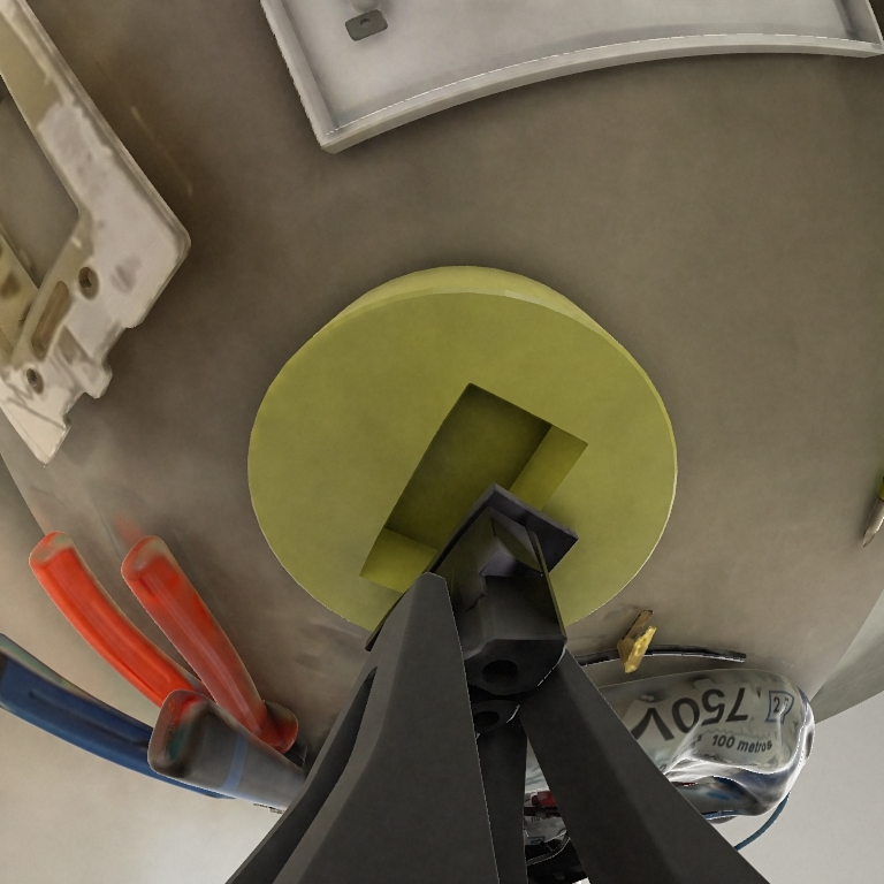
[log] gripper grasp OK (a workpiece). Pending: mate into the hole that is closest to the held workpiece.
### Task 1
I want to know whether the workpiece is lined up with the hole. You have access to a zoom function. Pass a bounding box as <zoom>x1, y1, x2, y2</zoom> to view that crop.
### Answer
<zoom>190, 280, 710, 800</zoom>
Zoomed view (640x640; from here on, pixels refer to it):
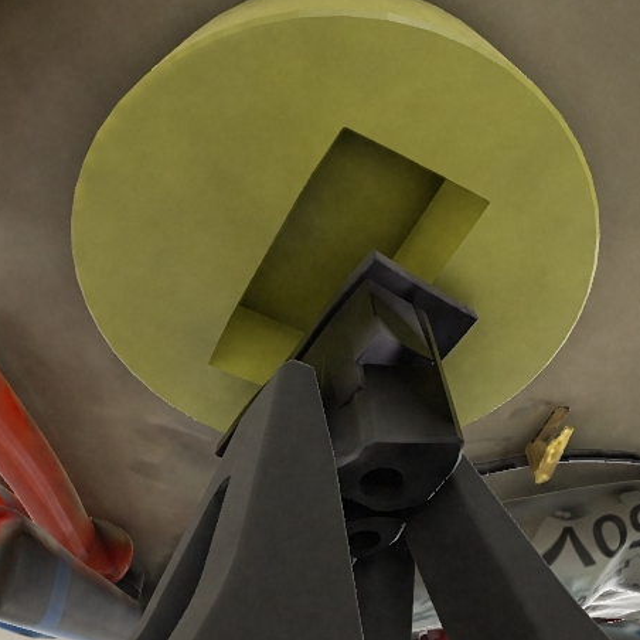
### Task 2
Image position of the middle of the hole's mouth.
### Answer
(334, 293)
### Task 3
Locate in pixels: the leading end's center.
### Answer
(338, 384)
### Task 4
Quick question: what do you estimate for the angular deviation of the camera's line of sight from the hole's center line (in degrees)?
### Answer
38
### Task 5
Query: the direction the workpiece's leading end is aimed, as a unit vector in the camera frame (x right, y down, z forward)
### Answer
[-0.06, -0.35, 0.93]
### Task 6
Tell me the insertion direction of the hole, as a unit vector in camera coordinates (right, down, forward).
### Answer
[0.05, -0.47, 0.88]
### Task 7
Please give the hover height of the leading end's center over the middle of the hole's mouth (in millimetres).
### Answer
3.9
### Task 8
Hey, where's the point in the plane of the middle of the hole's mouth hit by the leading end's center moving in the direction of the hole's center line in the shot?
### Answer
(338, 365)
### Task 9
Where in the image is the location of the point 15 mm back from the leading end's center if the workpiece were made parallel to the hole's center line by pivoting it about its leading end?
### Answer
(337, 469)
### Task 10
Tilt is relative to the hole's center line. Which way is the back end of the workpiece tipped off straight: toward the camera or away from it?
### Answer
The back end is tipped toward the camera.
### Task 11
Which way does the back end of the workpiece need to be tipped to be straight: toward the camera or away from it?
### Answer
The back end needs to be tipped away from the camera.
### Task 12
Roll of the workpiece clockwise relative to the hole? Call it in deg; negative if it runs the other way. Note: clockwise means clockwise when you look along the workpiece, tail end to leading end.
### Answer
7
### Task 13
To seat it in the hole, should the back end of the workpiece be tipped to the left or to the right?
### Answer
left
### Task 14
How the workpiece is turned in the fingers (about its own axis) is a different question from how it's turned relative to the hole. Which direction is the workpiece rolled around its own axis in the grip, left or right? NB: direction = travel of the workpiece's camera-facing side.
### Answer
Right
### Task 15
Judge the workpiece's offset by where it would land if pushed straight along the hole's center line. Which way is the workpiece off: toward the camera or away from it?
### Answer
Away from the camera, 13.5 mm.
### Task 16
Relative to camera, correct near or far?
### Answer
Near
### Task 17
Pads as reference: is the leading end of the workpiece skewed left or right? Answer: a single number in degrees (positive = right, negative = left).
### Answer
-1
